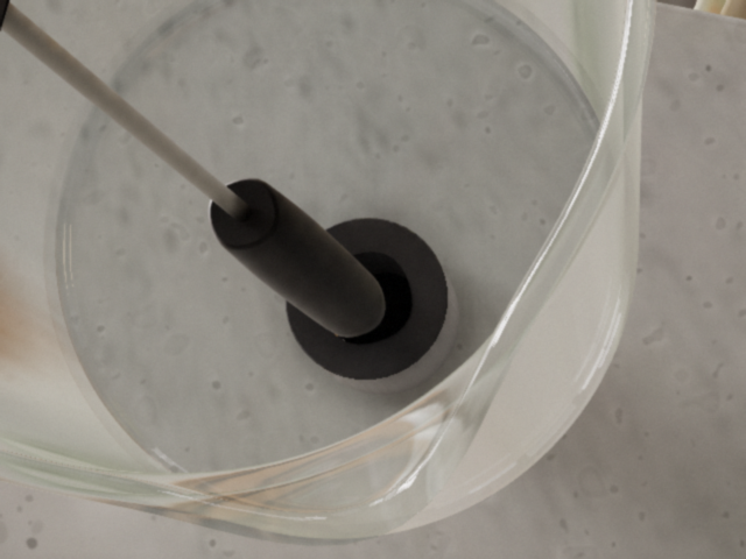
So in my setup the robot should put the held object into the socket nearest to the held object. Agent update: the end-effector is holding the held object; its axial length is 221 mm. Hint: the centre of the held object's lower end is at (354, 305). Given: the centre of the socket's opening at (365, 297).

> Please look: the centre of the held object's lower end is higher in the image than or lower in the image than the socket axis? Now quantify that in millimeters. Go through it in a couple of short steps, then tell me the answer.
Bottom at (354, 305), socket at (365, 297)
Gap along the axis ≈ 3.1 mm
Pushed straight in, it lands at (356, 308)
Its miss has a component of 10.1 px toward the bottom of the picture
Scale that way ≈ 5.5 px/mm
Offset = 10.1 / 5.5 = 1.8 mm
Answer: 1.8 mm lower
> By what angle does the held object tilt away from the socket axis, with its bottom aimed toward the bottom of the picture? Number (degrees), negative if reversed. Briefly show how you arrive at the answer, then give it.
Bottom at (354, 305)
50 mm back along its center line: (287, 249)
If it were straight, that would be at (318, 265)
The difference has a component of 16.5 px toward the top of the picture
At about 6.23 px/mm, that's 16.5 / 6.23 = 2.6 mm
Its rear end leans asin(2.6 / 50) = 3° that way, so its bottom points toward the bottom of the picture
Answer: 3
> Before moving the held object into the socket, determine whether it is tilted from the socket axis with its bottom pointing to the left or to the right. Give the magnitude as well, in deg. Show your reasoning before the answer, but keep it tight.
Bottom at (354, 305)
50 mm back along its center line: (287, 249)
If it were straight, that would be at (318, 265)
The difference has a component of 31.9 px to the left
At about 6.26 px/mm, that's 31.9 / 6.26 = 5.1 mm
Its rear end leans asin(5.1 / 50) = 6° that way, so its bottom points to the right
Answer: 6° right
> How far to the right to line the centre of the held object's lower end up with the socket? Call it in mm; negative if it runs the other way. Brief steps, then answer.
Bottom at (354, 305), socket at (365, 297)
Gap along the axis ≈ 3.1 mm
Pushed straight in, it lands at (356, 308)
Its miss has a component of 9.2 px to the left
Scale that way ≈ 5.52 px/mm
Offset = 9.2 / 5.52 = 1.7 mm
Answer: 1.7
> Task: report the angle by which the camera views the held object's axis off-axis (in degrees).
16
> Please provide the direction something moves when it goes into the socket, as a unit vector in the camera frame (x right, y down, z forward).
[0.11, 0.14, 0.98]
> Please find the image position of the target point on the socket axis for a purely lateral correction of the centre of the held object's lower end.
(363, 295)
